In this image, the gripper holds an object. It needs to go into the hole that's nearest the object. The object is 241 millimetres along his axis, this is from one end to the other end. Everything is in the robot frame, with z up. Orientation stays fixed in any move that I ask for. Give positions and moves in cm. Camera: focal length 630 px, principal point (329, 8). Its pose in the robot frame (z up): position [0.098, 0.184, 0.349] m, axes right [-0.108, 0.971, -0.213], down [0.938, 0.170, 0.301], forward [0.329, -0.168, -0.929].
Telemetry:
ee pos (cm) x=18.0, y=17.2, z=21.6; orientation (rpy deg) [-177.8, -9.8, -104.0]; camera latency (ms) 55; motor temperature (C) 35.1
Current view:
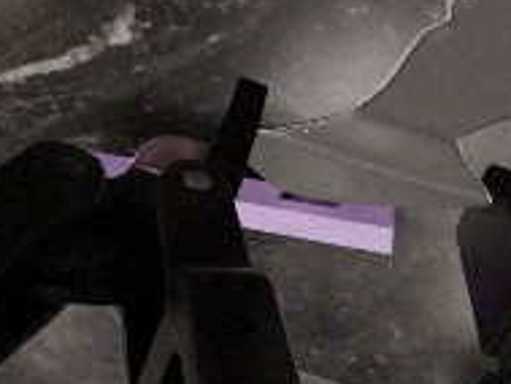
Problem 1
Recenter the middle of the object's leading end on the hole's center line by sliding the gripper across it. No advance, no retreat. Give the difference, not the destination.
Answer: x=0.0, y=0.5, z=0.0

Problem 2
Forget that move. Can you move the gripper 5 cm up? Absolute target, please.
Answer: x=18.0, y=17.2, z=26.6
